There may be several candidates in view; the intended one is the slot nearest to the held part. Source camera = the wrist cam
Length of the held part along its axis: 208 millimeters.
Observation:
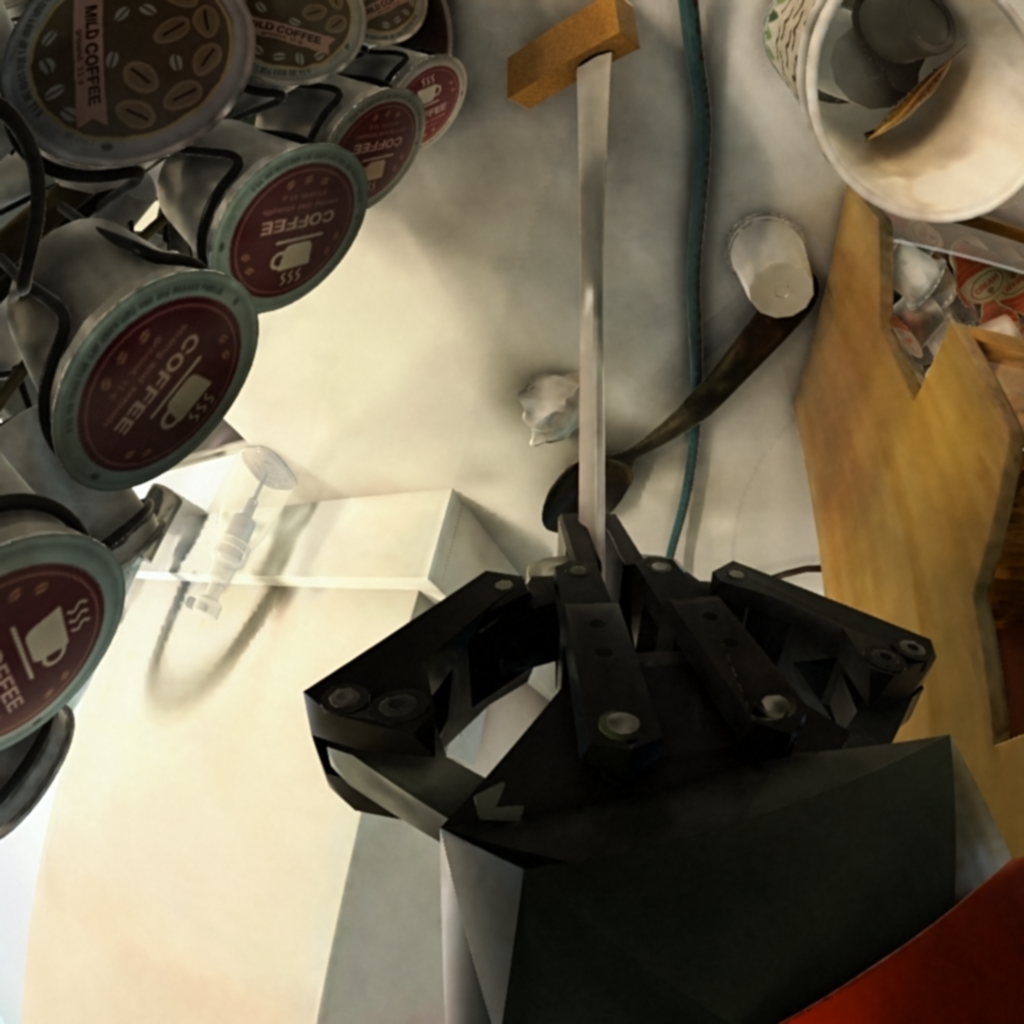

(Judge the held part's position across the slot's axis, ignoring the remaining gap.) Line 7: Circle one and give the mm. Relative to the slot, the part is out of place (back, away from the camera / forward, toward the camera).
Forward, toward the camera, 1.6 mm
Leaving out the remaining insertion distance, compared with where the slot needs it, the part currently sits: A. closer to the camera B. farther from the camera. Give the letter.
A
